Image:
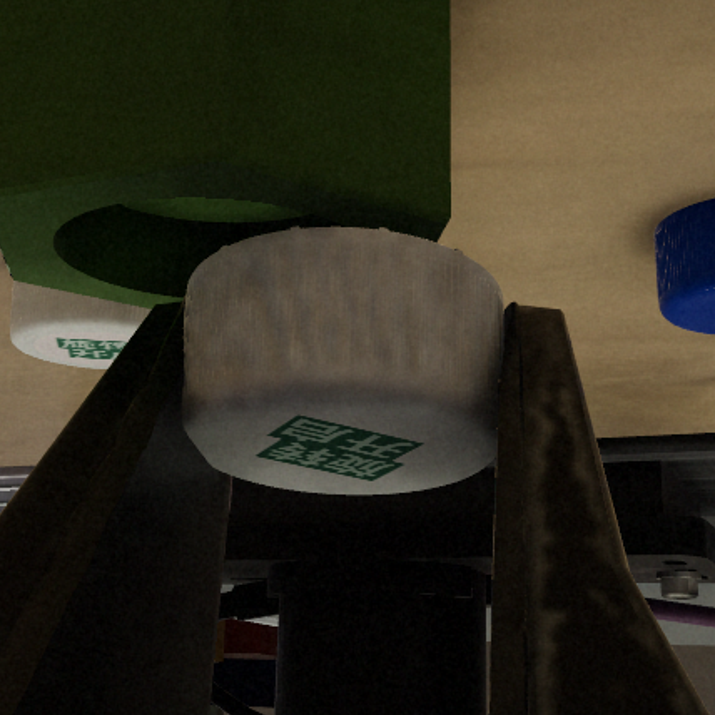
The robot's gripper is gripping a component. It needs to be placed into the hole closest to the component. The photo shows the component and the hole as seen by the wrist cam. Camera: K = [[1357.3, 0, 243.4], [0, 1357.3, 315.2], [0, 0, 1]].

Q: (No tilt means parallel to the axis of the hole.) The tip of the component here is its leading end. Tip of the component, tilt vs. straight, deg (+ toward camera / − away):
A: -9°
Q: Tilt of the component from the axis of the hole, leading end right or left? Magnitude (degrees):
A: 2° right
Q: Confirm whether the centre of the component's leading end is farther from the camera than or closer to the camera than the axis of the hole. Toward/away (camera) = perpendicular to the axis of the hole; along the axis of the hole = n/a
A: Closer
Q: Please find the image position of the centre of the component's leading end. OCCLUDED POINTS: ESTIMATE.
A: (343, 299)
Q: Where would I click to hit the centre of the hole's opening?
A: (212, 254)
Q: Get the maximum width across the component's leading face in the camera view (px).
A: 315
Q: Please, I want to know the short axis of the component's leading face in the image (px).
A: 137
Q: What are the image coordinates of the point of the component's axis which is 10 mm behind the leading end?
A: (339, 396)
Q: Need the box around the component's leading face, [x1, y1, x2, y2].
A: [187, 223, 503, 360]
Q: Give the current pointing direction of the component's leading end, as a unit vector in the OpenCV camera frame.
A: [0.07, -0.91, 0.42]
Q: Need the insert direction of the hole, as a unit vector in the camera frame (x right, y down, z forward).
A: [0.04, -0.96, 0.28]
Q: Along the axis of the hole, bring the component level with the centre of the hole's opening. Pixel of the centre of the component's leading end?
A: (344, 248)
